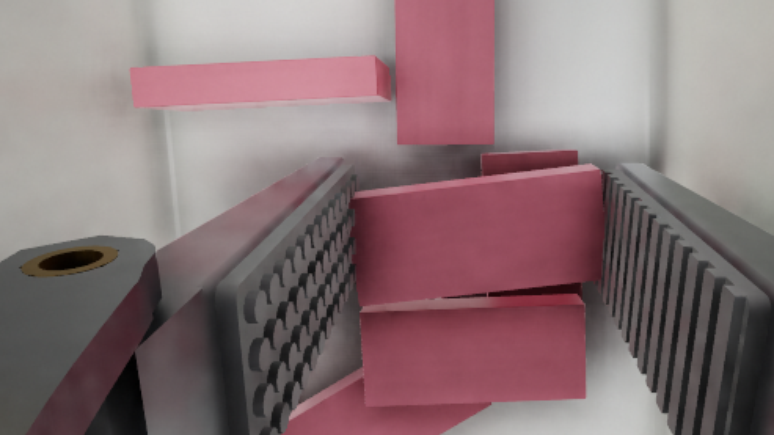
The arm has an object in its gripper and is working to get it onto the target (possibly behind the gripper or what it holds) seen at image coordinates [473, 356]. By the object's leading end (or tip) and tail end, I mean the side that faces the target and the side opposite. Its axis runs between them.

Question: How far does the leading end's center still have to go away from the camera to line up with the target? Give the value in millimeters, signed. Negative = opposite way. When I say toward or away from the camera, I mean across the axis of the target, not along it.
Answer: 26.5
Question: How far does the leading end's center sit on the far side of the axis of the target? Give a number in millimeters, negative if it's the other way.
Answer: -26.5
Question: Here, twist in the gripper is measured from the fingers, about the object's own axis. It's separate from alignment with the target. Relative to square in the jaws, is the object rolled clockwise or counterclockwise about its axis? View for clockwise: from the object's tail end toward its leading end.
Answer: counterclockwise
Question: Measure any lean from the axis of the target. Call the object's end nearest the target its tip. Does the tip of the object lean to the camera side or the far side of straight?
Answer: It leans to the camera side, by 5°.
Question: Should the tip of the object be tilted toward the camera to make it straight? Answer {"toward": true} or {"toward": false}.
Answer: {"toward": false}
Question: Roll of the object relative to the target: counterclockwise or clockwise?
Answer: counterclockwise
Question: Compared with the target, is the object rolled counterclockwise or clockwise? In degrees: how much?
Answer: 5° counterclockwise
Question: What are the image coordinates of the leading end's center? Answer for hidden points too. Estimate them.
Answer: (476, 229)
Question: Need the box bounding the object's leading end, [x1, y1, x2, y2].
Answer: [350, 163, 599, 292]
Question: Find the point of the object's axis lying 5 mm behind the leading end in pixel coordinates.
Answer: (476, 236)
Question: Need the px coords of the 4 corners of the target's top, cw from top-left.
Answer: (357, 311), (586, 302), (587, 400), (363, 408)
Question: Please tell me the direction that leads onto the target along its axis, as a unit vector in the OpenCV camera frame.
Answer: [0.01, -0.11, 0.99]
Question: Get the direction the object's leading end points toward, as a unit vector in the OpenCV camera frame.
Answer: [0.01, -0.19, 0.98]
